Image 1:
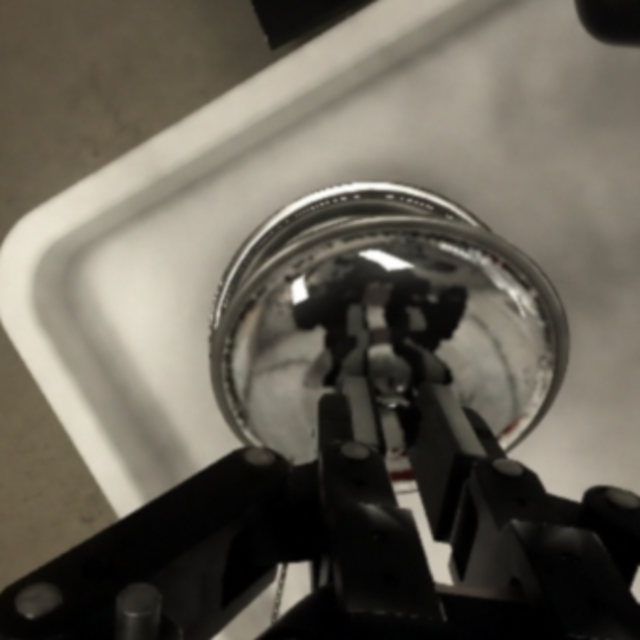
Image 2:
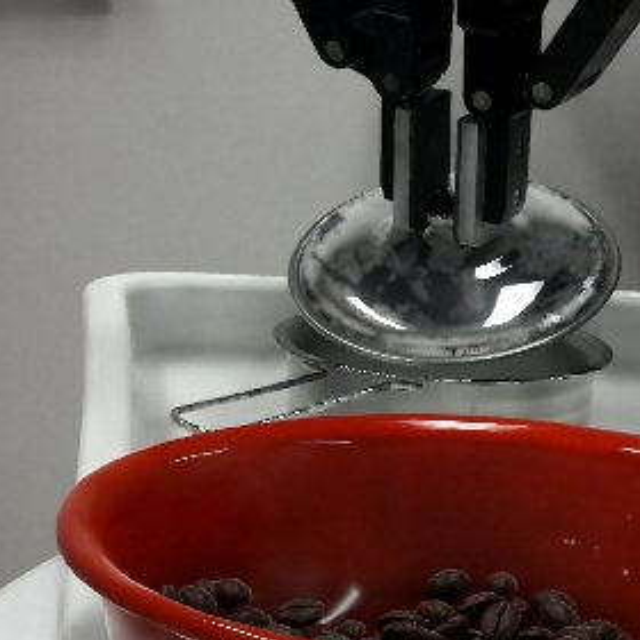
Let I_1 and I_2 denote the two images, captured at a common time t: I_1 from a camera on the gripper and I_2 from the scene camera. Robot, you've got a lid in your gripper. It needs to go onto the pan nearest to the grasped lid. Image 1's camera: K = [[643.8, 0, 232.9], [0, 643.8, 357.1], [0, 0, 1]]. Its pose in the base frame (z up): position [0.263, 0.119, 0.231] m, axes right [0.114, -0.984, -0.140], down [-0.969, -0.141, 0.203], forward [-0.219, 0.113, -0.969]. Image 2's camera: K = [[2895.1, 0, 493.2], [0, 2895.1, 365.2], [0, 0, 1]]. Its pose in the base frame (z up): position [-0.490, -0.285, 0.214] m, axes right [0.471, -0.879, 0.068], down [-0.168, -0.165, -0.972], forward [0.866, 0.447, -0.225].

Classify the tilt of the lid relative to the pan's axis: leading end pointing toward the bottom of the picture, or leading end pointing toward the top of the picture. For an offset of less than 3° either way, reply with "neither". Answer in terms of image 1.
up

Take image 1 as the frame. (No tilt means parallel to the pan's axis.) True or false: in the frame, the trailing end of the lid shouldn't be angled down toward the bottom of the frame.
True

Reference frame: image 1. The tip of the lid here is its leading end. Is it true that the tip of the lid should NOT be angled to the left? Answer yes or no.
yes

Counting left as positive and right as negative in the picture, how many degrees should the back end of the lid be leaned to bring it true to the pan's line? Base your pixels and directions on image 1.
2.7°

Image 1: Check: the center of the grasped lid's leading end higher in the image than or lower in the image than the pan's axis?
lower

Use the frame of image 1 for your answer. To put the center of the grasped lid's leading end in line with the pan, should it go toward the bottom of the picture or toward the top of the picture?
up

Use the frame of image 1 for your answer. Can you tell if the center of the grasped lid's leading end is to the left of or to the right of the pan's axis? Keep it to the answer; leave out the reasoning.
right
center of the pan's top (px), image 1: (365, 346)
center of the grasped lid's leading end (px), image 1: (382, 372)
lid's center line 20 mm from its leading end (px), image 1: (390, 421)
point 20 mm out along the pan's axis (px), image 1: (369, 359)
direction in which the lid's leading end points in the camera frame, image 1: [0.08, -0.59, 0.80]
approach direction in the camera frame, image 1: [0.14, -0.20, 0.97]
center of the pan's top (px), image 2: (442, 340)
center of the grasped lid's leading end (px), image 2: (454, 269)
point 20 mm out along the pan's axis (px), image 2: (447, 272)
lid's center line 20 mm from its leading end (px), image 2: (450, 211)
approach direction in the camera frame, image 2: [-0.07, 0.97, 0.23]
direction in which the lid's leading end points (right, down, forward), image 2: [0.05, 0.80, 0.60]
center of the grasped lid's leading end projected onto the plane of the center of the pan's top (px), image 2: (449, 344)
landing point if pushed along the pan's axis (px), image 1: (376, 357)
